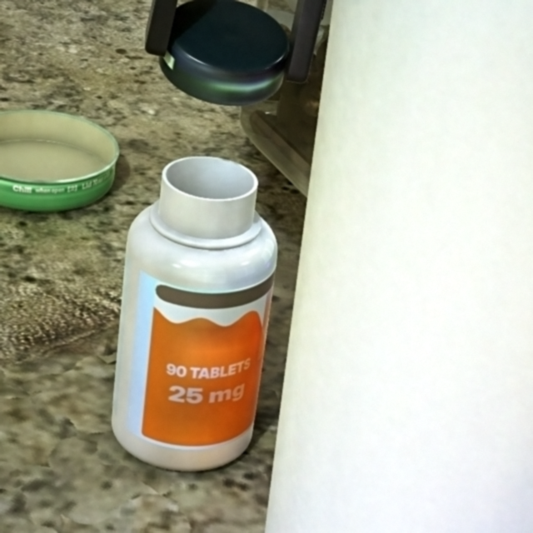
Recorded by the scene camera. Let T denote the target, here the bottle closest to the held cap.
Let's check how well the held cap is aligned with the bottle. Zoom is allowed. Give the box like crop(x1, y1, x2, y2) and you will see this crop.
crop(80, 0, 400, 320)
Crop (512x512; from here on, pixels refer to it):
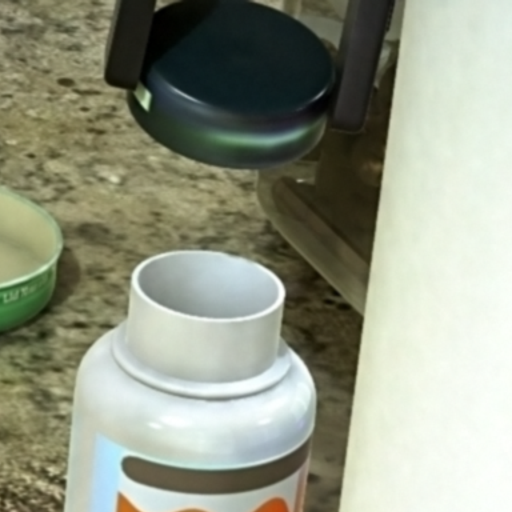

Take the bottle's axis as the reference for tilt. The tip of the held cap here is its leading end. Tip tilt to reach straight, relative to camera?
13° toward the camera.

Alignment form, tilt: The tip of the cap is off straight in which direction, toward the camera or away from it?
The tip is off straight by 13° away from the camera.

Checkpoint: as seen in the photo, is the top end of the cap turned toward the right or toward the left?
right

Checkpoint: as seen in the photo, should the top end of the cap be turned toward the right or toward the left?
left

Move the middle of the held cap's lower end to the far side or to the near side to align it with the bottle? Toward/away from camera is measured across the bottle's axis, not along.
near side

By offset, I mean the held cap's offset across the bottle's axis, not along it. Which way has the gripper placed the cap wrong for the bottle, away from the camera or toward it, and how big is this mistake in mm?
Away from the camera, 3.2 mm.

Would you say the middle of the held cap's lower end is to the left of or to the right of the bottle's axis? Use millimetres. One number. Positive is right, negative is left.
-0.6
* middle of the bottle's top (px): (208, 285)
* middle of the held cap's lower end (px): (225, 107)
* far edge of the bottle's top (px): (212, 251)
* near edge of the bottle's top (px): (204, 320)
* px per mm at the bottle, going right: 4.9
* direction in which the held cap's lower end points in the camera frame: [-0.19, 0.72, 0.67]
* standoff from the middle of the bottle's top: 38.1 mm
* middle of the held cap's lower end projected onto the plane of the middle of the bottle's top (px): (206, 277)
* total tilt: 14°
